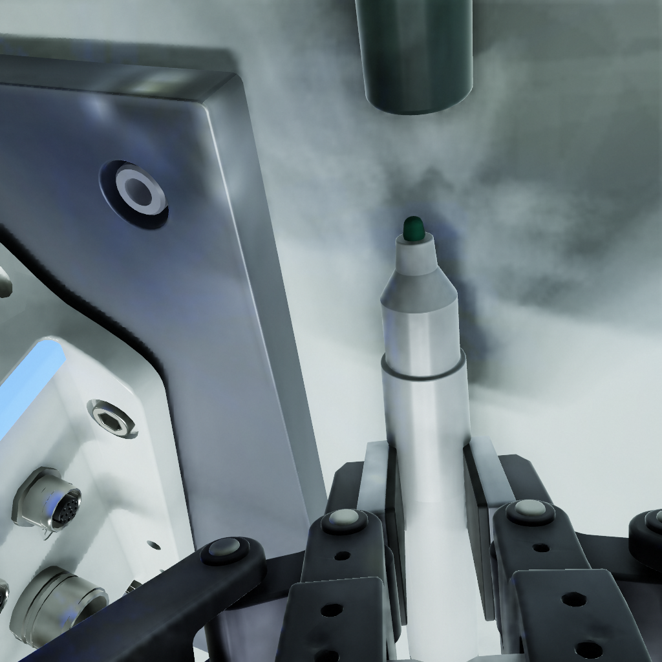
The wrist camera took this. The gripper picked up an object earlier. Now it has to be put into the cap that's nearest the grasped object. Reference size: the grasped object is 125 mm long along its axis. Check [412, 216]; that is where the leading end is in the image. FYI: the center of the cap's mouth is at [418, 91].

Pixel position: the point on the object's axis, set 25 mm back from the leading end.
[421, 336]

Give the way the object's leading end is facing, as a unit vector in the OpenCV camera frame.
[-0.12, -0.88, -0.47]

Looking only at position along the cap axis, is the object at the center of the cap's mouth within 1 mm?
No

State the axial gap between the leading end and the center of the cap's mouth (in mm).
24.0

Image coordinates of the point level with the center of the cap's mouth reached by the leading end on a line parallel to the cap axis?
[403, 92]

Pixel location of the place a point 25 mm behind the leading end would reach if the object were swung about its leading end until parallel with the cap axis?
[420, 318]

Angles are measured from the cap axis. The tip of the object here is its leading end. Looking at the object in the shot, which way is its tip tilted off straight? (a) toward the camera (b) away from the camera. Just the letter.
b

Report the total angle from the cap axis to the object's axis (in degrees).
14
